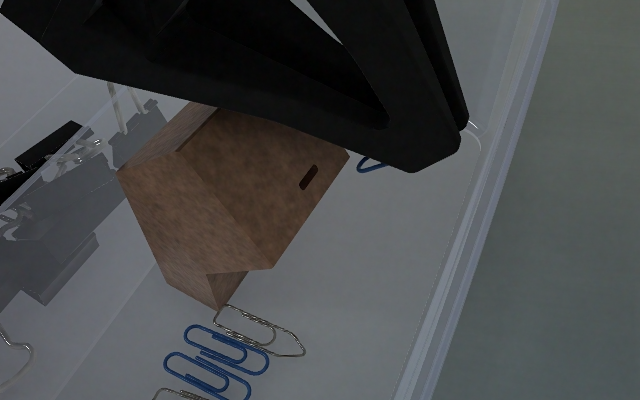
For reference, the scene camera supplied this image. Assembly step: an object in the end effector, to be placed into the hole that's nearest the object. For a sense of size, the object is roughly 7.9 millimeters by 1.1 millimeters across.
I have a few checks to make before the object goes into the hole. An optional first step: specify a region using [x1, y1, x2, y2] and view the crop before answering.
[290, 110, 410, 230]
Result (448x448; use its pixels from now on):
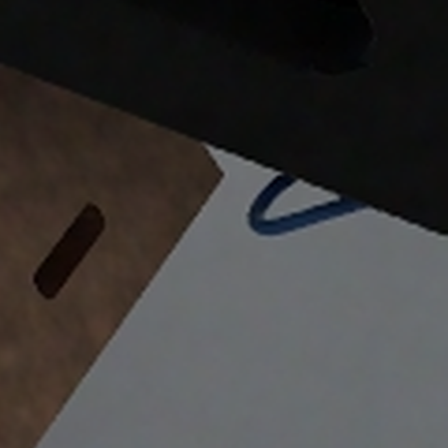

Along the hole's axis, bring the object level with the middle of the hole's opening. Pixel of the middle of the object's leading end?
(76, 249)

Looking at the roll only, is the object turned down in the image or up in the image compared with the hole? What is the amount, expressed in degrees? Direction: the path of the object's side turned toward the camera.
0.3 degrees down

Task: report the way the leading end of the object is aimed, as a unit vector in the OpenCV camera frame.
[-0.73, 0.21, 0.65]

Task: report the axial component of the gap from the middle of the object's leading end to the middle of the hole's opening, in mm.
17

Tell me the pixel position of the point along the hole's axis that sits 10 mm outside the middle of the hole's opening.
(173, 226)

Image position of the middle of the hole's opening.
(70, 250)

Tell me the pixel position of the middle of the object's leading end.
(253, 208)
